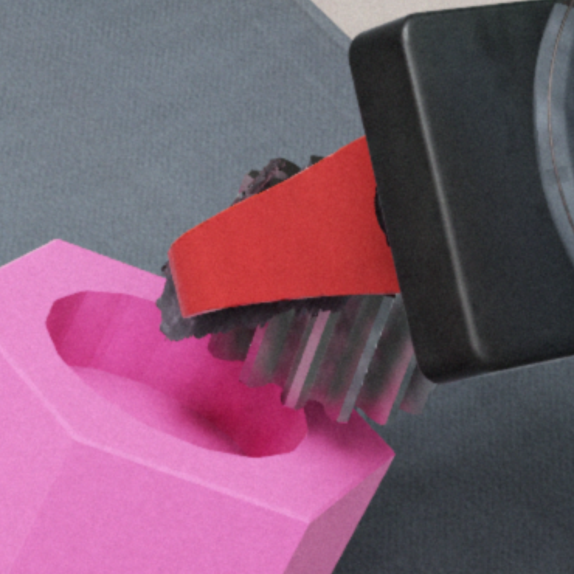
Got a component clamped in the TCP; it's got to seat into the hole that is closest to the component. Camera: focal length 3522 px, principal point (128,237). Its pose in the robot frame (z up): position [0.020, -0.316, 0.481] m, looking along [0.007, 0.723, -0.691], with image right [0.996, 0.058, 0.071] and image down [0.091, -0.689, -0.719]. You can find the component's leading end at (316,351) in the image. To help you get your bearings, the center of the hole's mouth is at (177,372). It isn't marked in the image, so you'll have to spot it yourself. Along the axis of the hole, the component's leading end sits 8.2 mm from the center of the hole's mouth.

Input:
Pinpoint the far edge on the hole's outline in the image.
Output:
(205,322)
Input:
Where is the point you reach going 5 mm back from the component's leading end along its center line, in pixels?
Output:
(326,326)
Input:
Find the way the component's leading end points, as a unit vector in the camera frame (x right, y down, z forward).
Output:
[-0.28, 0.83, 0.48]
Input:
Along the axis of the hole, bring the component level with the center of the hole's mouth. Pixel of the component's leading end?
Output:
(296,391)
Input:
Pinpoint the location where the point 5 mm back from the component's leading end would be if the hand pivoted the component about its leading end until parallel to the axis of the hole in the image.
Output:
(329,326)
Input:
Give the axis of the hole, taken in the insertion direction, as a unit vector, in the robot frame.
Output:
[-0.32, -0.32, -0.89]
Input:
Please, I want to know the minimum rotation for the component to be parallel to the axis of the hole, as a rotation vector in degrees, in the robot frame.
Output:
[-5, 8, -1]
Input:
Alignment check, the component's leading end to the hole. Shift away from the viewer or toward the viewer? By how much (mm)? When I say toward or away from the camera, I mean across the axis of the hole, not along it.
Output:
14.9 mm toward
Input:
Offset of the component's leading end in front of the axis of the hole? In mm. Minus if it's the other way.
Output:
-14.9
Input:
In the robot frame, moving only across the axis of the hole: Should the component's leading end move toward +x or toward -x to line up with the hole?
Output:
-x
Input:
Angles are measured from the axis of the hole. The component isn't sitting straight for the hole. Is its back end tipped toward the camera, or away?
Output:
Toward
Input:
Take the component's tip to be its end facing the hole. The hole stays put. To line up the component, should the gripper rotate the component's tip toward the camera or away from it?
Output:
Rotate the tip 6° toward the camera.
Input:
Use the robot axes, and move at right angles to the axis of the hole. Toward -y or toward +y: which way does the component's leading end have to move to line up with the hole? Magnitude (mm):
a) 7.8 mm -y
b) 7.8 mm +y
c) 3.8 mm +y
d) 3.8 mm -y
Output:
a
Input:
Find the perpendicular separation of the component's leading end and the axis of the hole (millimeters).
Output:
24.0
